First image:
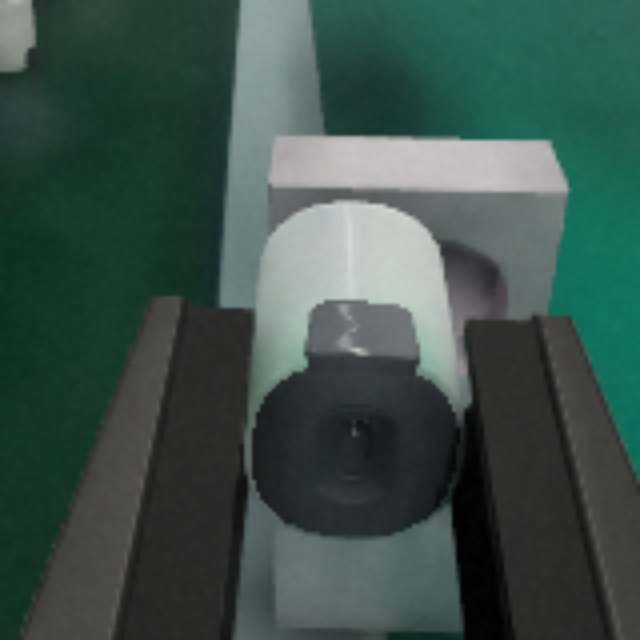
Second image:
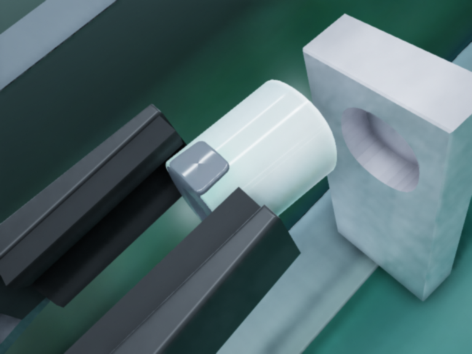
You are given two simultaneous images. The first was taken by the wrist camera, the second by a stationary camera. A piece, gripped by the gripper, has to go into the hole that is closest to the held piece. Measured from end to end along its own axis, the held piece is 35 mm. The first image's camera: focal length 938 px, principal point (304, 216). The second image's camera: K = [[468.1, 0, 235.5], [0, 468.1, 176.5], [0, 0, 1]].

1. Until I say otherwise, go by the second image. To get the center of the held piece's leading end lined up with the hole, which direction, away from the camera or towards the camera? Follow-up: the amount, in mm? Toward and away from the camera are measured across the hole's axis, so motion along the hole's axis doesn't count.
Away, 6.6 mm

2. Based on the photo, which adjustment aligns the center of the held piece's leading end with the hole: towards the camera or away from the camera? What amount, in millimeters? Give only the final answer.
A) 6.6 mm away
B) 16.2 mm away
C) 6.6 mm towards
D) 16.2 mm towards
A

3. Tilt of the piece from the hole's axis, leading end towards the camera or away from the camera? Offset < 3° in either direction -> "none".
none

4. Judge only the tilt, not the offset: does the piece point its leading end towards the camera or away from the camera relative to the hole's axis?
Away
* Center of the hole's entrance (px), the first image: (424, 314)
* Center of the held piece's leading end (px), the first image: (349, 290)
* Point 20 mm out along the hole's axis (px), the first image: (434, 394)
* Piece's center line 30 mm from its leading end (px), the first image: (353, 426)
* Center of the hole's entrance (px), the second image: (377, 151)
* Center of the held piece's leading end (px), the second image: (299, 126)
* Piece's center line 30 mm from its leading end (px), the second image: (214, 196)
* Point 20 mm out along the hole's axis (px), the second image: (328, 196)
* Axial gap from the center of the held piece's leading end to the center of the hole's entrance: 15.0 mm
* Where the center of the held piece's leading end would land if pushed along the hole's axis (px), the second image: (338, 93)
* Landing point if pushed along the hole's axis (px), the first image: (348, 236)
